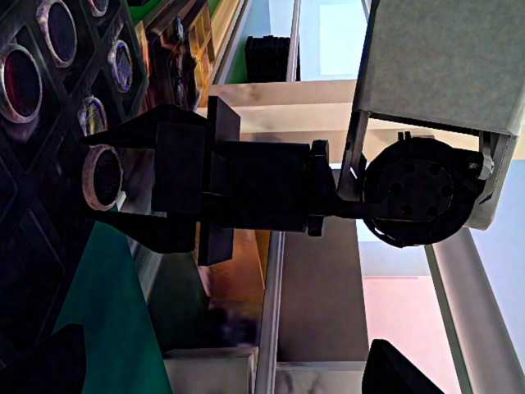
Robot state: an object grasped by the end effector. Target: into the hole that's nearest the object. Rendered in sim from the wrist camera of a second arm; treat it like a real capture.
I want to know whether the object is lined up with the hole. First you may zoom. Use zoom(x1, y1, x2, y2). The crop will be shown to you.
zoom(0, 60, 260, 320)
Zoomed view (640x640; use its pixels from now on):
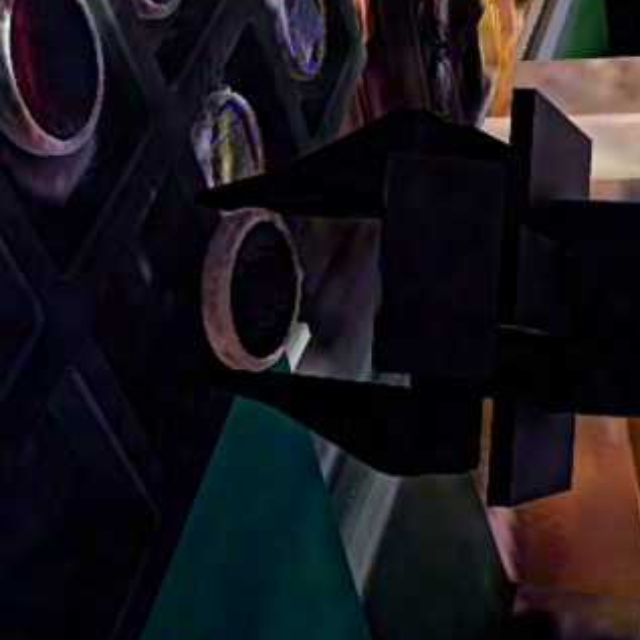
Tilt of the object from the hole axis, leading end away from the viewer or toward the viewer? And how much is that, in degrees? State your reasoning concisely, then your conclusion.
If it were straight, the object would be seen about 66° from end-on
It's seen about 61° from end-on
Its back end leans 66 - 61 = 5° toward the viewer, so its leading end points away from the viewer
So: Away, 5°
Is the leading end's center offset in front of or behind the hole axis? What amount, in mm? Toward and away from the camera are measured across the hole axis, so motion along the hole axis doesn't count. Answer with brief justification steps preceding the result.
Leading end at (238, 288), hole at (176, 323)
Gap along the axis ≈ 15.9 mm
Pushed straight in, it lands at (184, 289)
Its miss has a component of 9.0 px away from the viewer
Scale that way ≈ 1.68 px/mm
Offset = 9.0 / 1.68 = 5.4 mm
So: Behind, 5.4 mm
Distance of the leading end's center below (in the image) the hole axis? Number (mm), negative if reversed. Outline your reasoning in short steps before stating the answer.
Leading end at (238, 288), hole at (176, 323)
Gap along the axis ≈ 15.9 mm
Pushed straight in, it lands at (184, 289)
Its miss has a component of 33.0 px toward the top of the picture
Scale that way ≈ 3.61 px/mm
Offset = 33.0 / 3.61 = 9.1 mm
So: -9.1
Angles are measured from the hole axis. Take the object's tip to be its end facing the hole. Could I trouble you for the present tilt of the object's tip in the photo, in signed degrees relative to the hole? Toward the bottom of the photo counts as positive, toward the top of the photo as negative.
-4°
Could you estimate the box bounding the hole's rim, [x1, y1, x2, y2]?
[88, 160, 244, 486]
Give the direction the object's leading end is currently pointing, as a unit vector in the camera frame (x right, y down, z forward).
[-0.98, -0.05, 0.19]
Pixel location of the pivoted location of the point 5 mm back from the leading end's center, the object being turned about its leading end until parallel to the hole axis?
(256, 288)
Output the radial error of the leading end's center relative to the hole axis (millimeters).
10.6 mm
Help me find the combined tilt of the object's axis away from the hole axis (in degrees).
6°
